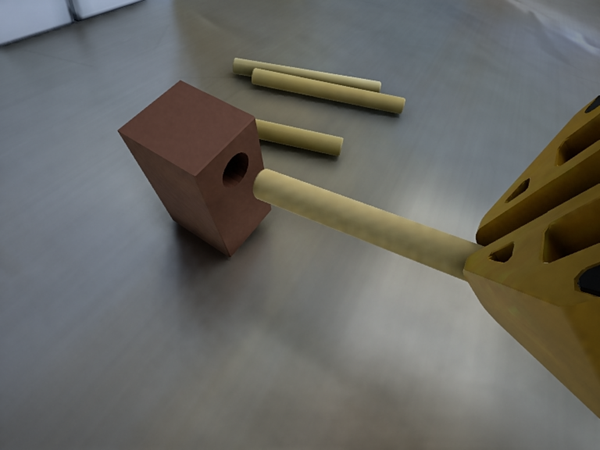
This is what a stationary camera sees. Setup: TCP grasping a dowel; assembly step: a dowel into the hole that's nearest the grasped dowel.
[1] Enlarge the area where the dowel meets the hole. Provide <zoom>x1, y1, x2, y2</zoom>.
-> <zoom>170, 100, 350, 280</zoom>
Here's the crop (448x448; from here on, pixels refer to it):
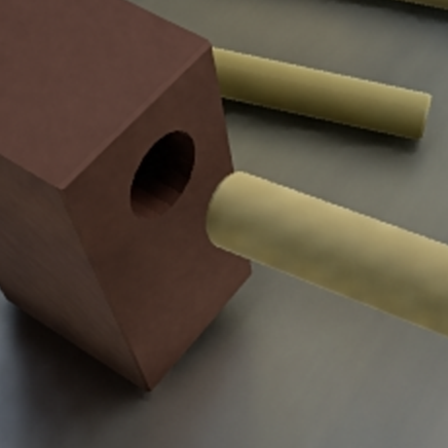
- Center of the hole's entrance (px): [163, 176]
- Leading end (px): [225, 207]
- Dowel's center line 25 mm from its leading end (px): [419, 280]
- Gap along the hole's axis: 8 mm
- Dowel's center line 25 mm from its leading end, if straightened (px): [407, 309]
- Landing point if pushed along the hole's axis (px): [170, 177]
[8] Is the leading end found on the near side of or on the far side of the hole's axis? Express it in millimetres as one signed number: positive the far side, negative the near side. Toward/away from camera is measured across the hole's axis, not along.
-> 1
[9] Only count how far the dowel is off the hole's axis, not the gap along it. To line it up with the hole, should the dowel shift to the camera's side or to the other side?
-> the camera's side
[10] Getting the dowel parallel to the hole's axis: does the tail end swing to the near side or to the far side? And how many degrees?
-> Far side, 2 degrees
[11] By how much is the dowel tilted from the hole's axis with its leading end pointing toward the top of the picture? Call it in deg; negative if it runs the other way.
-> -8
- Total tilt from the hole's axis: 8 degrees
